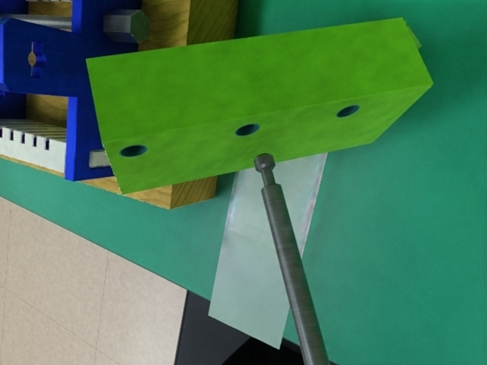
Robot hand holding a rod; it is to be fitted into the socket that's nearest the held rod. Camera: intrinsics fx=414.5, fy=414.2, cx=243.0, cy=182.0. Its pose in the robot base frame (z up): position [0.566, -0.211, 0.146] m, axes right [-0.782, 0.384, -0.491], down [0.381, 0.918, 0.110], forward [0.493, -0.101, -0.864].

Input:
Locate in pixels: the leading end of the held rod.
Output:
(262, 156)
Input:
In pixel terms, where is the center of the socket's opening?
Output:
(247, 130)
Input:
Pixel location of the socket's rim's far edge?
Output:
(248, 134)
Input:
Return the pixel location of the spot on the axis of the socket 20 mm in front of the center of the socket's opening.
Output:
(267, 195)
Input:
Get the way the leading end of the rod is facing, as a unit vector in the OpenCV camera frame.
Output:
[-0.21, -0.91, 0.37]
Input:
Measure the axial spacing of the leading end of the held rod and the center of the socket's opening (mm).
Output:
7 mm
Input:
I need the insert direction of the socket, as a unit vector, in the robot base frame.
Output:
[0.00, -0.98, -0.22]
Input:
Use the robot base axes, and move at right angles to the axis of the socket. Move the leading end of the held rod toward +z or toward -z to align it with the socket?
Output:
+z
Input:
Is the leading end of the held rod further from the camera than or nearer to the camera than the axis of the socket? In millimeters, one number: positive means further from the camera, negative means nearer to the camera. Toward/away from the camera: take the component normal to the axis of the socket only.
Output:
5
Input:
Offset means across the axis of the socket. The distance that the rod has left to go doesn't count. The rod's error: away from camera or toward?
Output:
Away from the camera.
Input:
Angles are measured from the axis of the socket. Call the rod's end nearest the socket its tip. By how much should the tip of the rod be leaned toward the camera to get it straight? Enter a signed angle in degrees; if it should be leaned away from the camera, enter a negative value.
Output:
5°
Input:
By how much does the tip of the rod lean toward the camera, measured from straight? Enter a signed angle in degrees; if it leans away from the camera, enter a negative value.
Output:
-5°
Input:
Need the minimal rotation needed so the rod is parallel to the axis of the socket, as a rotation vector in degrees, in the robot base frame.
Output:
[-6, 0, 0]
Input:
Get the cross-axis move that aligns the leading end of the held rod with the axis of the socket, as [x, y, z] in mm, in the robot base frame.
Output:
[-0.8, -1.3, 5.6]
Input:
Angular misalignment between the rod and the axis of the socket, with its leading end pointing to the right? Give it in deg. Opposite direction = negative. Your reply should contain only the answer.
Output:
2
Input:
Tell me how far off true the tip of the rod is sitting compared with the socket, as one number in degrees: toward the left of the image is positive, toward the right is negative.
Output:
-2°
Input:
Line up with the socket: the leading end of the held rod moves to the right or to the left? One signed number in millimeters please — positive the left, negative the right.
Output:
2
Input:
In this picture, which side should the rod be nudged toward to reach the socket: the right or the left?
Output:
It should be nudged toward the left.
